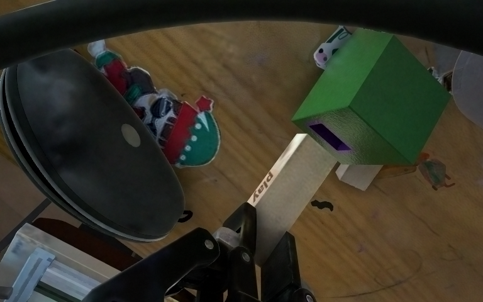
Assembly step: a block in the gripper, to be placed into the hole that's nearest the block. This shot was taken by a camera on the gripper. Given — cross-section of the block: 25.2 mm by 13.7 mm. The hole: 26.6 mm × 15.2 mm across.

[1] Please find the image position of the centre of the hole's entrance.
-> (329, 137)
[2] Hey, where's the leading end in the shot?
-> (317, 146)
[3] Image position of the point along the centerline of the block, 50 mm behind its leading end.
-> (267, 216)
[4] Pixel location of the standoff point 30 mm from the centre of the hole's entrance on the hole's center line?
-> (305, 176)
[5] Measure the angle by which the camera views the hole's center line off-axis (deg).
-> 67 deg
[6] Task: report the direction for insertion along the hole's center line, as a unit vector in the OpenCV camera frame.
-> [0.56, -0.80, 0.22]
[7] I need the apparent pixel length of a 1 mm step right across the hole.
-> 1.6
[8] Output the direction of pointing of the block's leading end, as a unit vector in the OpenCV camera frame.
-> [0.60, -0.79, 0.13]
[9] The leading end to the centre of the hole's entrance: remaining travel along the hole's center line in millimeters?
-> 15 mm
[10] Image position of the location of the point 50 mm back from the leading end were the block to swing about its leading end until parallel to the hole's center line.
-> (271, 219)
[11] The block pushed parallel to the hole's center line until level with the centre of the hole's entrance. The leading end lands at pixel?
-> (329, 126)
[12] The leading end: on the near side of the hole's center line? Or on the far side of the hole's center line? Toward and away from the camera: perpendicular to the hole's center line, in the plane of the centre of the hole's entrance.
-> Near side
